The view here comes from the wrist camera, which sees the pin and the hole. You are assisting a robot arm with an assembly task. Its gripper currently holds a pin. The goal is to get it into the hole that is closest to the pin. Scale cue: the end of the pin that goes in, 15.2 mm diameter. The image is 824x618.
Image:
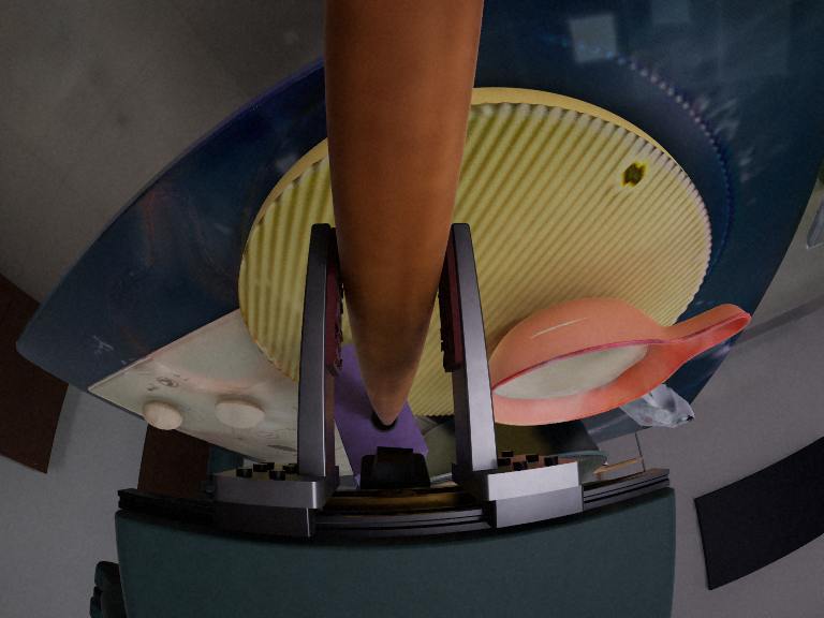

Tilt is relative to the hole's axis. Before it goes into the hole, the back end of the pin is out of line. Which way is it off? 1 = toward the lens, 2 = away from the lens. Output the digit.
1
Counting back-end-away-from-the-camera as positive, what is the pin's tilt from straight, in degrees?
-4 degrees
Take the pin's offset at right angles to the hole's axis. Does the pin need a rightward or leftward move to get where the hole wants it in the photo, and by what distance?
Leftward, 2 mm
